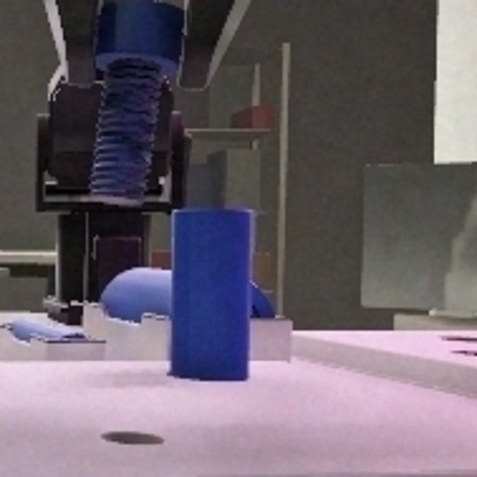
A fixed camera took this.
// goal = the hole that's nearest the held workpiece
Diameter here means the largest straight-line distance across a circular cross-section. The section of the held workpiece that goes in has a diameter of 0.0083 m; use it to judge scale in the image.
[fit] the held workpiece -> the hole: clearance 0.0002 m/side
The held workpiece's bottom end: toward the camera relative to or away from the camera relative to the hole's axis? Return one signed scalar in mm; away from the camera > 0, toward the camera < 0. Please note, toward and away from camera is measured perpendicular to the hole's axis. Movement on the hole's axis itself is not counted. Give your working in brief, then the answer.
Lower end at [116, 200], hole at [132, 437]
Gap along the axis ≈ 35.2 mm
Pushed straight in, it lands at [112, 438]
Its miss has a component of 2.2 px toward the camera
Scale that way ≈ 1.39 px/mm
Offset = 2.2 / 1.39 = 1.6 mm
So: -1.6
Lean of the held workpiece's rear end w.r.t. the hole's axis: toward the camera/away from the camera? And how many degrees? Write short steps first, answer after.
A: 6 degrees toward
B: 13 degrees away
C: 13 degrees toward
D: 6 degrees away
If it were straight, the held workpiece would be seen about 92° from end-on
It's seen about 98° from end-on
Its rear end leans 98 - 92 = 6° away from the camera, so its lower end points toward the camera
So: D
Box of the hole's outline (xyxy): [101, 431, 164, 444]
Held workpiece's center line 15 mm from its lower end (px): [131, 100]
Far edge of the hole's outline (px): [132, 431]
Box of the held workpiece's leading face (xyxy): [87, 195, 145, 205]
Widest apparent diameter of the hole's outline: 63 px
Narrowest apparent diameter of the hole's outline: 12 px
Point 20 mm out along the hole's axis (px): [135, 303]
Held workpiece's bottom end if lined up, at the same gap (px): [137, 200]
